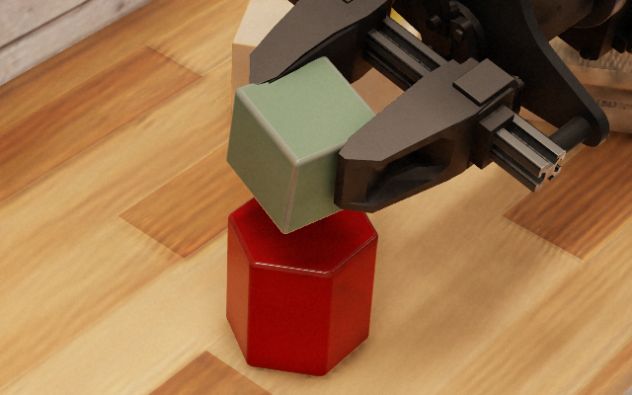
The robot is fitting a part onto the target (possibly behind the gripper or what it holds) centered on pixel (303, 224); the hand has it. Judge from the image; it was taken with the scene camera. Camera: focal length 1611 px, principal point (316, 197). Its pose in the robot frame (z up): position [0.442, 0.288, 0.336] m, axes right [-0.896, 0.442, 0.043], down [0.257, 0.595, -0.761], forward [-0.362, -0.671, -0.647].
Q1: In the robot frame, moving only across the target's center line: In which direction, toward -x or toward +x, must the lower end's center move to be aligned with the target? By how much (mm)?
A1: -x, 3.2 mm

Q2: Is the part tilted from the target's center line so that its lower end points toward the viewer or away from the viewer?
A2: away

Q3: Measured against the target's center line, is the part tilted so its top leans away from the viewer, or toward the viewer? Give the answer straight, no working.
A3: toward

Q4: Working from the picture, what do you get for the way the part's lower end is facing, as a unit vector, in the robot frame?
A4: [0.02, -0.18, -0.98]

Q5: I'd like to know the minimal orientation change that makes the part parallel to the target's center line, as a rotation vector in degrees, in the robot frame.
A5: [11, 1, 0]

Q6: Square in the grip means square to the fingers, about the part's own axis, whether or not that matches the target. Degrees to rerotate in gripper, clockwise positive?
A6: -10°

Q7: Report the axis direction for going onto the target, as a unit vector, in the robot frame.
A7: [0.00, 0.00, -1.00]

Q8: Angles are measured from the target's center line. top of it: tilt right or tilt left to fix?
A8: left

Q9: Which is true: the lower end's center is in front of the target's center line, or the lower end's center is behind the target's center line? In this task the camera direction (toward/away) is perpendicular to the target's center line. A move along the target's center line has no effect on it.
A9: in front

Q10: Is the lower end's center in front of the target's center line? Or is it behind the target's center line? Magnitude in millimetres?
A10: in front, 2.8 mm

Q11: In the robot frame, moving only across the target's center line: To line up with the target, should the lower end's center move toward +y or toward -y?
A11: -y

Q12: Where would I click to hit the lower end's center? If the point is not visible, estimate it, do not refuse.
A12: (298, 180)

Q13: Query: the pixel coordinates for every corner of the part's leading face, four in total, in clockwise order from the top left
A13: (223, 161), (311, 126), (372, 198), (283, 237)

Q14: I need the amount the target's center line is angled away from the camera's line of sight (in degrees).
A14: 49°

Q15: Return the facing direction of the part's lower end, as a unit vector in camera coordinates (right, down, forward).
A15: [-0.14, 0.64, 0.75]

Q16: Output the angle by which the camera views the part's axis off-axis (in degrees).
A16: 42°

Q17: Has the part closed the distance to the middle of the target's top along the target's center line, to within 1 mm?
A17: no

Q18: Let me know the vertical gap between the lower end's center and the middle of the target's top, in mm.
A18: 18.2 mm

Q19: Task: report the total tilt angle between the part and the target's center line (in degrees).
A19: 11°
